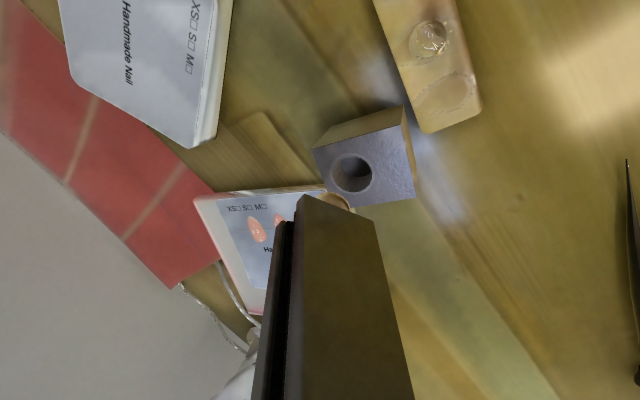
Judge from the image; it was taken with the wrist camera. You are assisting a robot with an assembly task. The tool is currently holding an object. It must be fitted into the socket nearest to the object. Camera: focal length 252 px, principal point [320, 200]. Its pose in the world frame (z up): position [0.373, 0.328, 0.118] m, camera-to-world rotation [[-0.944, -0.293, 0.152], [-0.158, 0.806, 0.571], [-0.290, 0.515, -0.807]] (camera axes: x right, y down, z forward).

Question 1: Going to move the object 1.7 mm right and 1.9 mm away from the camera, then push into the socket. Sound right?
Not yet. That move goes the wrong way. Tilt the object's back end 5° towards the camera, pivoting on its leading end. Shift the object 1.7 mm right and 1.9 mm towards the camera. Then push it straight in.
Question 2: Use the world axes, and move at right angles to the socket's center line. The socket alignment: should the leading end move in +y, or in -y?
-y
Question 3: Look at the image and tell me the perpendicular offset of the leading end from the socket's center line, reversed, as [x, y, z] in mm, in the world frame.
[-2.0, -1.6, 0.0]
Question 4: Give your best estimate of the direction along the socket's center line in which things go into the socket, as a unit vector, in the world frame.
[0.00, 0.00, -1.00]
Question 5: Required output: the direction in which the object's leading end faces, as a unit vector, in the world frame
[0.02, -0.09, -1.00]
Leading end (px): [331, 207]
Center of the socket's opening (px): [351, 174]
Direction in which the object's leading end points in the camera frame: [0.28, -0.59, 0.76]
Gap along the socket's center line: 21.9 mm
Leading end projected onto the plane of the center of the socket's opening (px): [345, 176]
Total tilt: 5°
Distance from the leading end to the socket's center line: 2.6 mm
